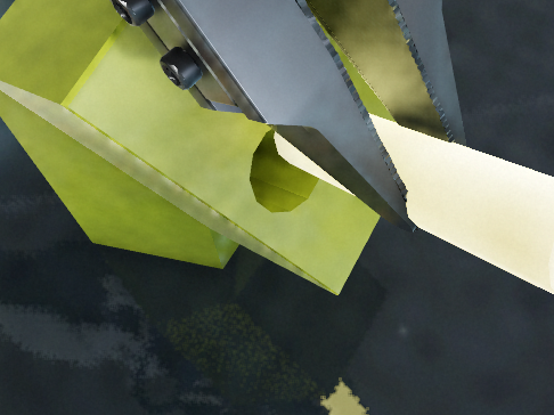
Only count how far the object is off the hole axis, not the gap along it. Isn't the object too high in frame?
Yes

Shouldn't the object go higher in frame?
No

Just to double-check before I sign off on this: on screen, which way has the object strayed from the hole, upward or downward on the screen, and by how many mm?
Upward, 8 mm

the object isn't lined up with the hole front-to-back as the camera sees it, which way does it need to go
back, away from the camera

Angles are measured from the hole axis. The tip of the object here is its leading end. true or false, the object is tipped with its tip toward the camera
false

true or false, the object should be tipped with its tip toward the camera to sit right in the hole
true

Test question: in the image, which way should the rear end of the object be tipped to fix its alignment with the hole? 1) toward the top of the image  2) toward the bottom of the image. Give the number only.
1

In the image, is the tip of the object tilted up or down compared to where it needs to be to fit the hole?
up
